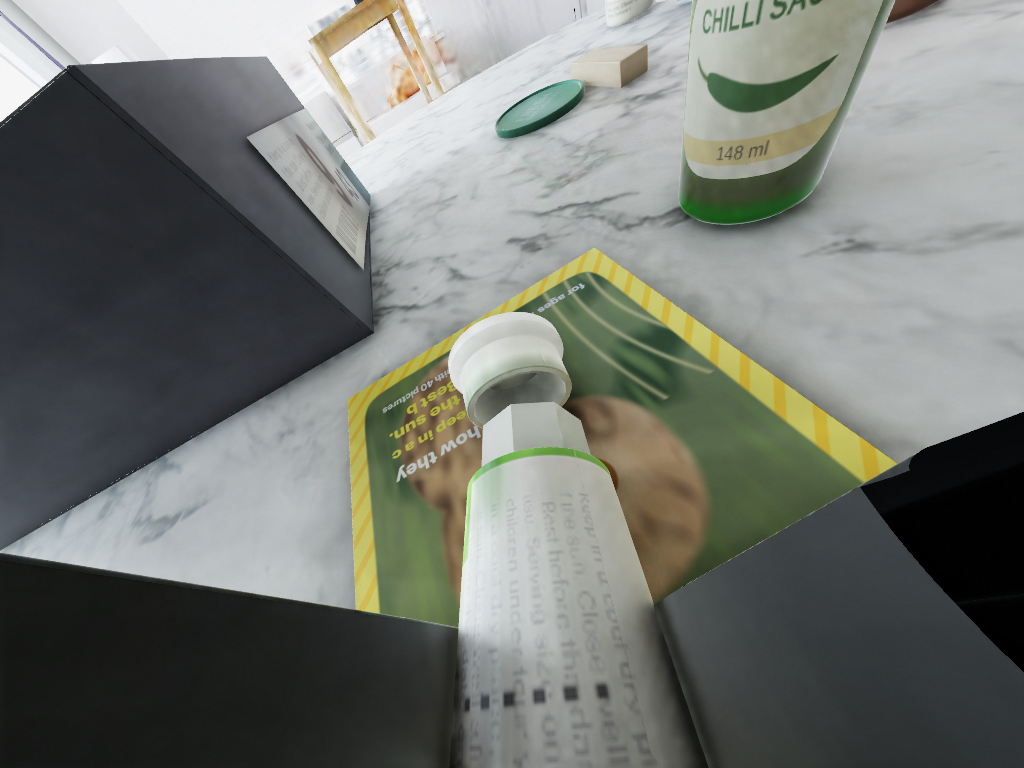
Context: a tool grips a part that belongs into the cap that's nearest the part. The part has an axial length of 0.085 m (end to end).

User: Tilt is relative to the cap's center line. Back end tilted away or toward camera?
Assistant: toward
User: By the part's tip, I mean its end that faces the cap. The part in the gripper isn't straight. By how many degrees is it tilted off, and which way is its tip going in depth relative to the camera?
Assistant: 13°, tip away from the camera
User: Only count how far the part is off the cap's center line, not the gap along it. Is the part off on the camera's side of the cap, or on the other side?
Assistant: the camera's side
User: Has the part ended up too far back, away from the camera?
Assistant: No
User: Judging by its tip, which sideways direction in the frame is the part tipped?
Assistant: Right
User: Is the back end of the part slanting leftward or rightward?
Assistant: It slants leftward.
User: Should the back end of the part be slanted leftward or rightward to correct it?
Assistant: It should be slanted rightward.
